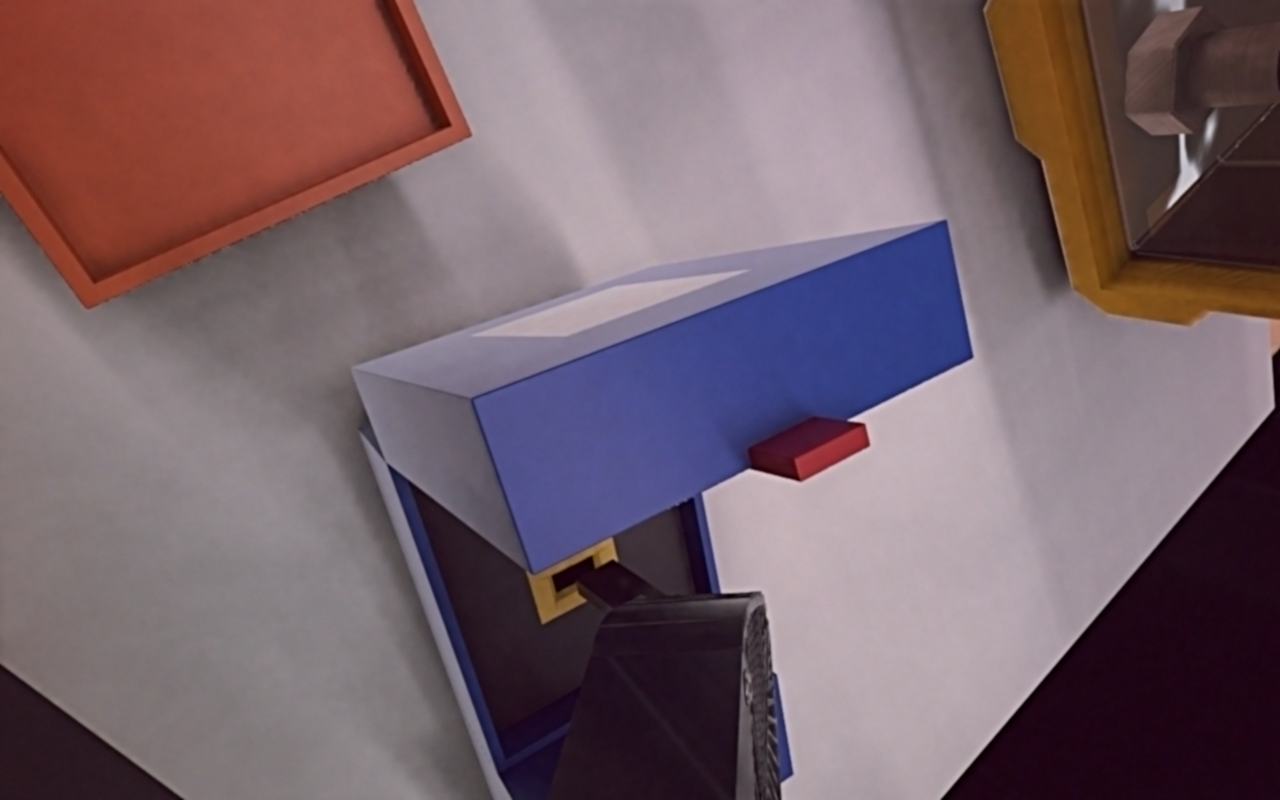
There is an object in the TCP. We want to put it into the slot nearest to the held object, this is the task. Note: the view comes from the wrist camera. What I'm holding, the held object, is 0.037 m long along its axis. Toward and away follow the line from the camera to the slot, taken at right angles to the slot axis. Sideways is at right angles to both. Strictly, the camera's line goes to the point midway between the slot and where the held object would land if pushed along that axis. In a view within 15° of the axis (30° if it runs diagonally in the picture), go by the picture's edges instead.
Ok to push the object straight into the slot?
No. Swing the object's back end 5° down in the image and 2° toward the camera, pivoting on its leading end. Shift the object 3 mm down in the image and 9 mm away from the camera. Then guide it straight in.
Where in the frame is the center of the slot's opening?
(576, 576)
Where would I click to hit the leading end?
(595, 576)
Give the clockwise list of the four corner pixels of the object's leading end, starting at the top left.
(574, 579), (612, 558), (616, 573), (578, 594)
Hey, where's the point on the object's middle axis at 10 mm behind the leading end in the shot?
(618, 591)
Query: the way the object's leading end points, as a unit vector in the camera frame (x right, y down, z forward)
[-0.58, -0.19, 0.79]
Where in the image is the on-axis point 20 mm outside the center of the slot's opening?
(611, 609)
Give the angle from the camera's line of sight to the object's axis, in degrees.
41
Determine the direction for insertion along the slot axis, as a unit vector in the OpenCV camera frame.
[-0.51, -0.23, 0.83]
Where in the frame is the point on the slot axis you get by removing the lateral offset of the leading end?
(608, 606)
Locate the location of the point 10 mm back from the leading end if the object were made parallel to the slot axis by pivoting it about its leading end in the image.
(615, 594)
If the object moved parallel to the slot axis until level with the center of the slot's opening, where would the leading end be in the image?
(564, 547)
